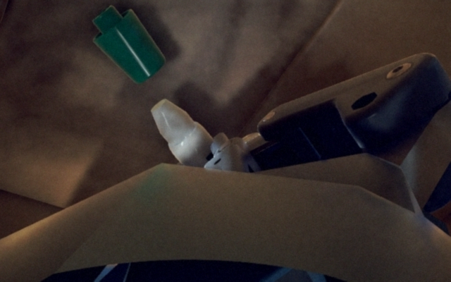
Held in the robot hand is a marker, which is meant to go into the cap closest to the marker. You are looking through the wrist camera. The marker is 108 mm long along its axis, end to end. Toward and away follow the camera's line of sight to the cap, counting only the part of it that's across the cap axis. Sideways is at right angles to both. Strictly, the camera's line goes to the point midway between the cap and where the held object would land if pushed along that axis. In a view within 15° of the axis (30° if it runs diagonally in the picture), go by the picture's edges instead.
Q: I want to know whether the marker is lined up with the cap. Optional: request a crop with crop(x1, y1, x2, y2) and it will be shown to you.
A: crop(90, 10, 260, 180)
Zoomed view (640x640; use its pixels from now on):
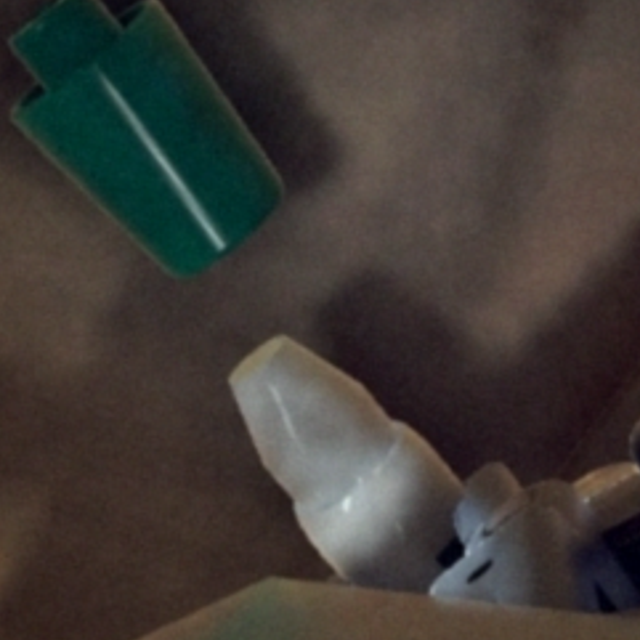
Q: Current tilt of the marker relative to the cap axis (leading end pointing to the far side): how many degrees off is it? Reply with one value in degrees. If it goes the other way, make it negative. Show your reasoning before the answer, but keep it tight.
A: Leading end at x=257, y=358
30 mm back along its center line: x=418, y=549
If it were straight, that would be at x=414, y=537
The difference has a component of 12.5 px to the near side
At about 4.01 px/mm, that's 12.5 / 4.01 = 3.1 mm
Its back end leans asin(3.1 / 30) = 6° that way, so its leading end points to the far side
Answer: 6
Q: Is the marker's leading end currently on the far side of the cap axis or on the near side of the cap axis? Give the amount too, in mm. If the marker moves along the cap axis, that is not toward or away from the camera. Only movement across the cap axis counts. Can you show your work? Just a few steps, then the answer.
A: Leading end at x=257, y=358, cap at x=227, y=230
Gap along the axis ≈ 11.5 mm
Pushed straight in, it lands at x=187, y=279
Its miss has a component of 12.6 px to the near side
Scale that way ≈ 2.33 px/mm
Offset = 12.6 / 2.33 = 5.4 mm
Answer: near side, 5.4 mm
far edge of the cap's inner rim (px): x=216, y=218
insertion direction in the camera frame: [-0.54, -0.67, -0.50]
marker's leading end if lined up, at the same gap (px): x=293, y=308
